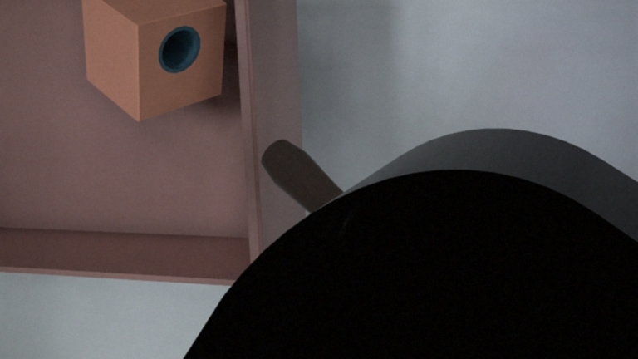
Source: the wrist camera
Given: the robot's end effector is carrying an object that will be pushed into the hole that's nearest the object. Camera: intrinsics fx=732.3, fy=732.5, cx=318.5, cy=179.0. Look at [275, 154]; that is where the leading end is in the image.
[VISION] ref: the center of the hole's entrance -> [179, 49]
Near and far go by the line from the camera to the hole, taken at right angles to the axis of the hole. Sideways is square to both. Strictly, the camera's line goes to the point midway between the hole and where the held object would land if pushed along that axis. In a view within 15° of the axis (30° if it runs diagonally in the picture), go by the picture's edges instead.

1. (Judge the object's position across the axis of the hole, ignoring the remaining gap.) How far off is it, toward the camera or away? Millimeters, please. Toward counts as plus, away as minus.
+5.6 mm
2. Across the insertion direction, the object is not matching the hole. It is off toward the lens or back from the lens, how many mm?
Toward the lens, 5.6 mm.
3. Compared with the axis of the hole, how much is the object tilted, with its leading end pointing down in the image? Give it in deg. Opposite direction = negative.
-6
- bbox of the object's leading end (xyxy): [259, 138, 290, 169]
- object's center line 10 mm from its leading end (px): [309, 185]
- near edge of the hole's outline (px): [166, 40]
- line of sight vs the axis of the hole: 44°
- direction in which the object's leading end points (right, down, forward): [-0.64, -0.59, 0.50]
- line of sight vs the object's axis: 56°
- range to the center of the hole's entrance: 17.0 cm
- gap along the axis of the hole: 42.1 mm
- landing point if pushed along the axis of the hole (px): [149, 60]
